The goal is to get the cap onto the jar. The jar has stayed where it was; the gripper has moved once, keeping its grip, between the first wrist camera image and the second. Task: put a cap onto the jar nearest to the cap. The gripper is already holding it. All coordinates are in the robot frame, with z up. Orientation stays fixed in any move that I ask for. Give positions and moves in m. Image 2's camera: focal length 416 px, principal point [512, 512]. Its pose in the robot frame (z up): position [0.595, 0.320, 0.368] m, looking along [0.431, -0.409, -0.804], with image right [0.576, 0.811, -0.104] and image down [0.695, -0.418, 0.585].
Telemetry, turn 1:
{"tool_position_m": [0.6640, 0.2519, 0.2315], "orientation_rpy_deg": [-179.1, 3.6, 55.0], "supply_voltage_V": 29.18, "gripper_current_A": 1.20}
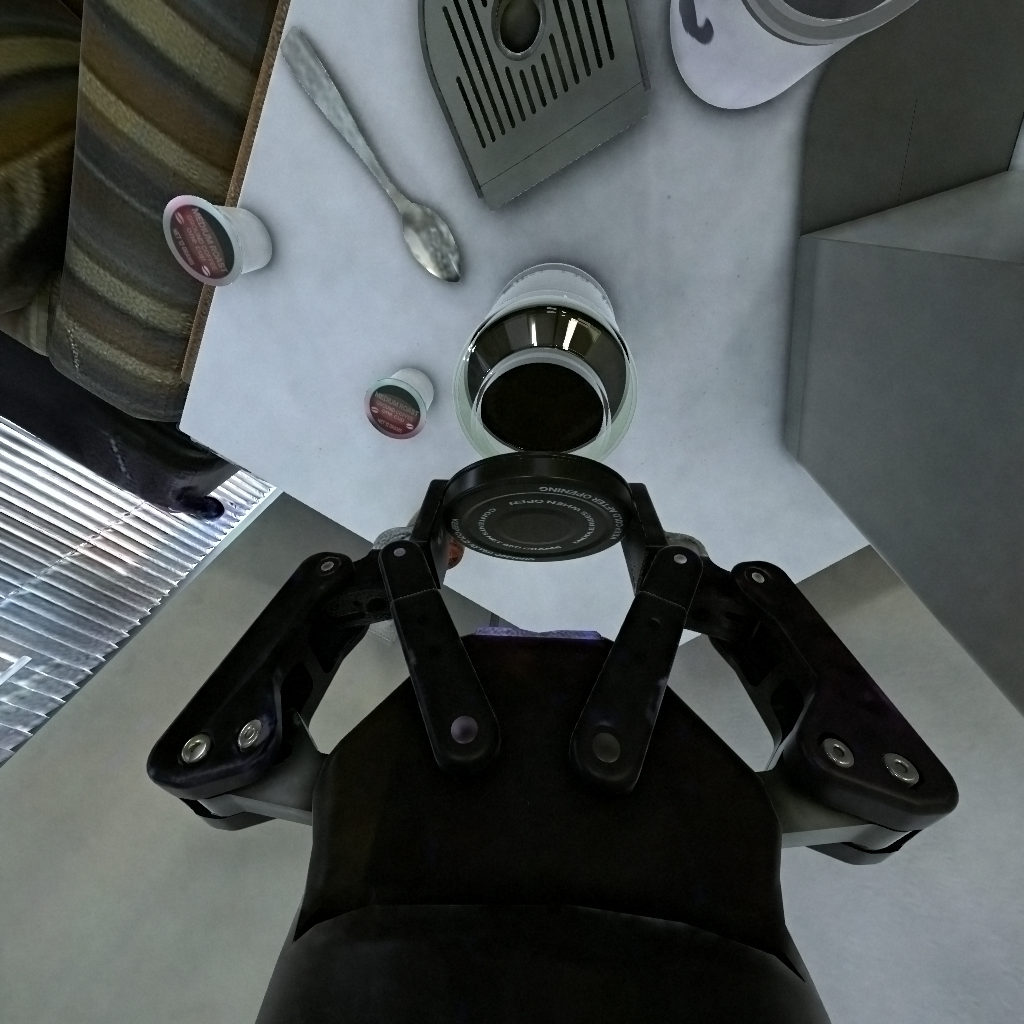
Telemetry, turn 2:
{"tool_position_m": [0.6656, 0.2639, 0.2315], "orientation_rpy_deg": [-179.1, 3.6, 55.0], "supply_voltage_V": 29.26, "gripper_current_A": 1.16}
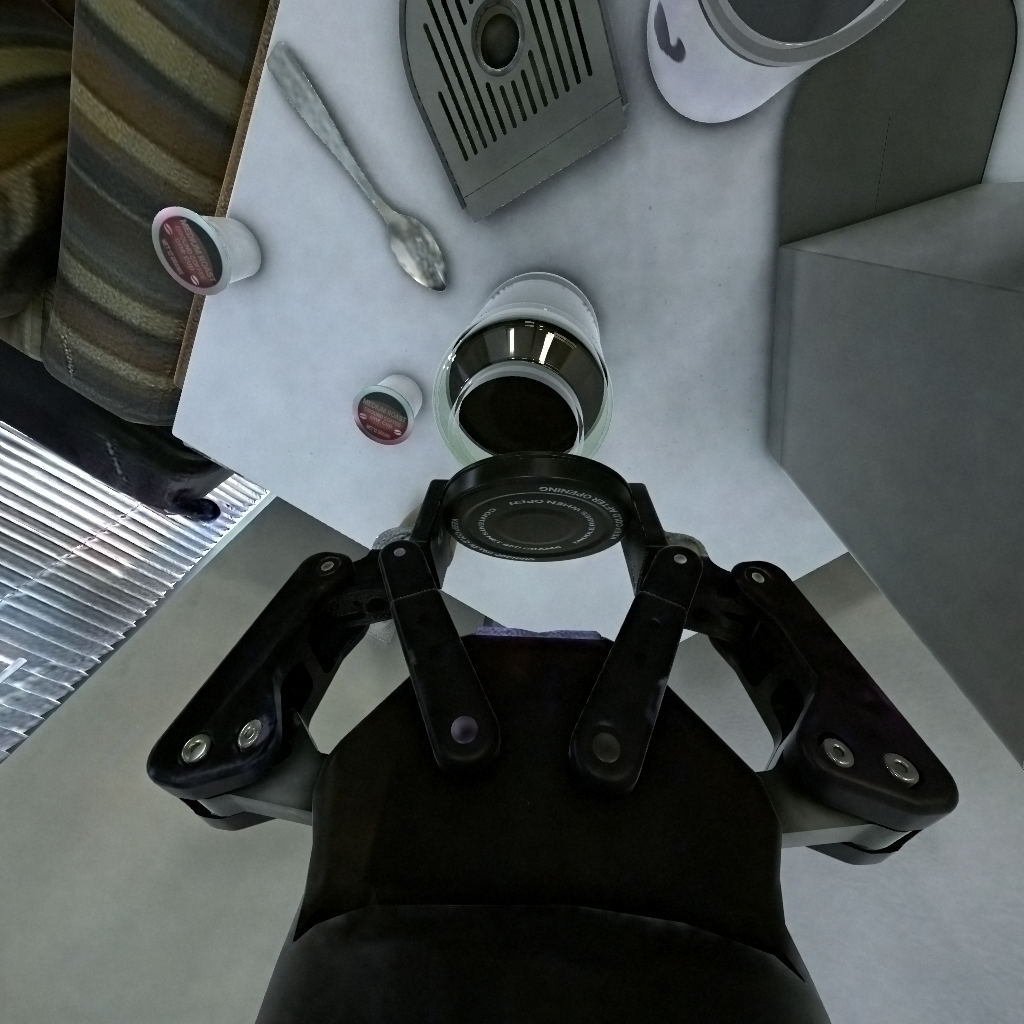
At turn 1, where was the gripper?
[0.6640, 0.2519, 0.2315]
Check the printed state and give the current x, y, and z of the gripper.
[0.6656, 0.2639, 0.2315]
